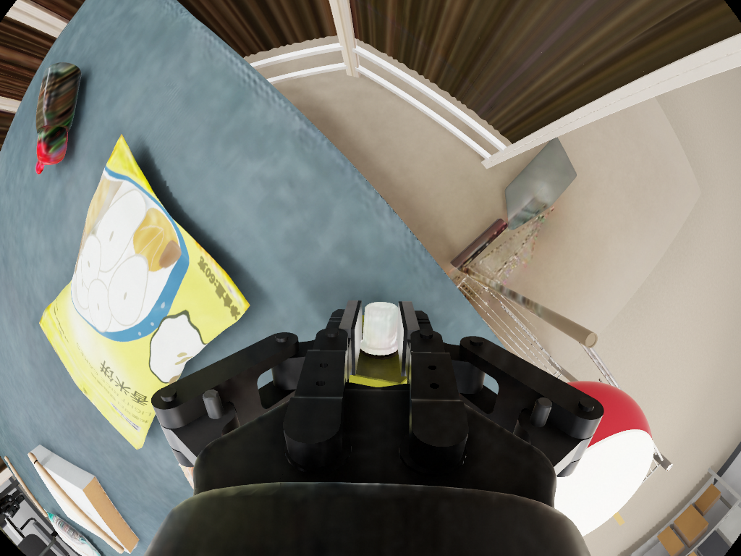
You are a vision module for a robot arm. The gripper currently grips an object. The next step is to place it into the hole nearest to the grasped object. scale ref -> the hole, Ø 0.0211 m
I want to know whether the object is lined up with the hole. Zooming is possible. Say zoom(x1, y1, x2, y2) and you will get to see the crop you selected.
zoom(310, 270, 440, 400)
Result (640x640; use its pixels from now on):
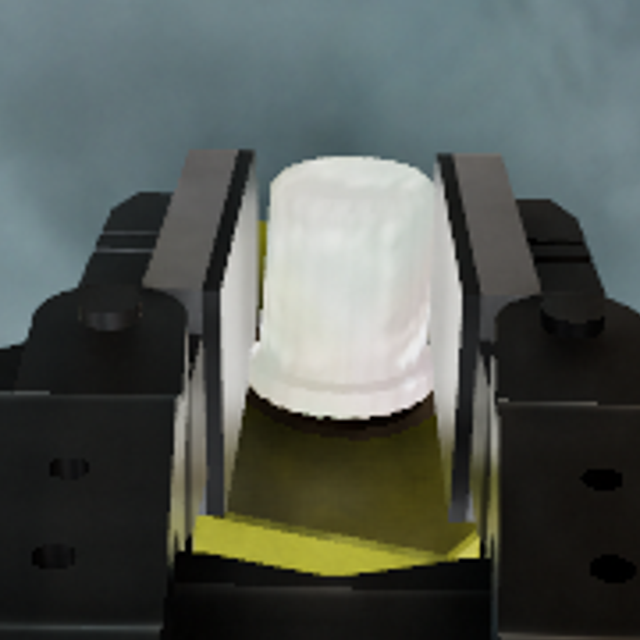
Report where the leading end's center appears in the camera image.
(341, 382)
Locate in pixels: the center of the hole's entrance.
(337, 366)
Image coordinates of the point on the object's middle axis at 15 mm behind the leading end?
(345, 247)
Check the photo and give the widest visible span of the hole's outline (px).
195
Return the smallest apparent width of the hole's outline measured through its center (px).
117
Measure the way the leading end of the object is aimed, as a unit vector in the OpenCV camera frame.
[-0.02, 0.98, 0.19]
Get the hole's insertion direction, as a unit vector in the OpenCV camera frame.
[-0.10, 0.89, 0.44]
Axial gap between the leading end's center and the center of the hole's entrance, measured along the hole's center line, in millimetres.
3.9 mm
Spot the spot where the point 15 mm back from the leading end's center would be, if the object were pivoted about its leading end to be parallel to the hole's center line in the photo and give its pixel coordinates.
(359, 265)
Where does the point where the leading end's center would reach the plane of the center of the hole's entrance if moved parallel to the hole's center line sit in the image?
(337, 410)
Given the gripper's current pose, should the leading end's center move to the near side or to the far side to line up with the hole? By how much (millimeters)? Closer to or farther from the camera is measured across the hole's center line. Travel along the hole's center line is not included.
7.6 mm to the far side
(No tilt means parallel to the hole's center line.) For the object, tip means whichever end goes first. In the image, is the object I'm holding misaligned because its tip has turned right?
Yes
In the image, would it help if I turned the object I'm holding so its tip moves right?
No
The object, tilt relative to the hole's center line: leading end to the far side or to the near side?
Near side
